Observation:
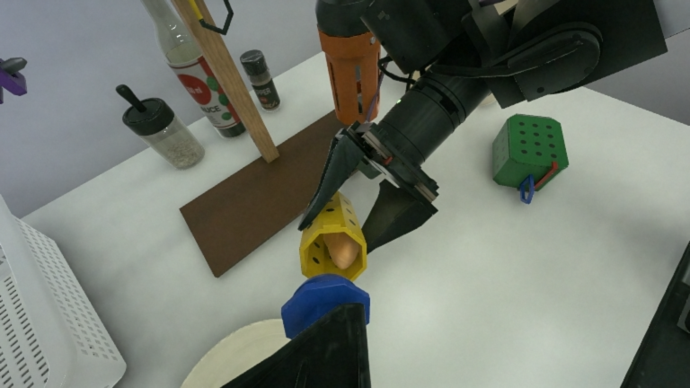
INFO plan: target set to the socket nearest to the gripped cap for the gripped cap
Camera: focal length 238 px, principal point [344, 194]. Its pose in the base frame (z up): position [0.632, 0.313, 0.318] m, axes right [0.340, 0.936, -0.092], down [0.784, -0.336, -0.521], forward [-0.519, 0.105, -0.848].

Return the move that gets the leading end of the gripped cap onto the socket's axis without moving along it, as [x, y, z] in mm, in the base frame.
[-2.6, 8.0, 4.1]

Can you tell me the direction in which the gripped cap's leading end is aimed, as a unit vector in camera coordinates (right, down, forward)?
[-0.17, -0.43, 0.89]

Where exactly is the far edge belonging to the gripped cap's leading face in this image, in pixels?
[326, 316]

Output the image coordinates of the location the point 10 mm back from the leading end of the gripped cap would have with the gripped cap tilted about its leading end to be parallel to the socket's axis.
[325, 308]

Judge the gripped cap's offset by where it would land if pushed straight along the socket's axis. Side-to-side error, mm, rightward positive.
-6.4 mm

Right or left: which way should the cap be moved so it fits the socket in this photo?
right

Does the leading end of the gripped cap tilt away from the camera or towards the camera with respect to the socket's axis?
towards

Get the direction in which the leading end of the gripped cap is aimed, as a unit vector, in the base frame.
[-0.85, 0.08, -0.52]

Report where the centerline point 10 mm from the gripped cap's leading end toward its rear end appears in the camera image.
[326, 310]

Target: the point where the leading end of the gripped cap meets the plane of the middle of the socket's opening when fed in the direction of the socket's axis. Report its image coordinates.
[324, 268]

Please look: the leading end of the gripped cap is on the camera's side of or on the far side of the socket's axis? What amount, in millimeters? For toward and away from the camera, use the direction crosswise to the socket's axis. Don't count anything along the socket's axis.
far side, 6.8 mm

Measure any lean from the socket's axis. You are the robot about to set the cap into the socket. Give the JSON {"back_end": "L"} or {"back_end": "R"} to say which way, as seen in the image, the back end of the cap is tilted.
{"back_end": "R"}

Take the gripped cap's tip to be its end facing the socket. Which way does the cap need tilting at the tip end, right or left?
Right

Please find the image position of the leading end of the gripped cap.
[325, 295]

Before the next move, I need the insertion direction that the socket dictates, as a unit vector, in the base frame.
[-0.74, 0.11, -0.67]

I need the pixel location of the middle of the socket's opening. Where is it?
[333, 259]
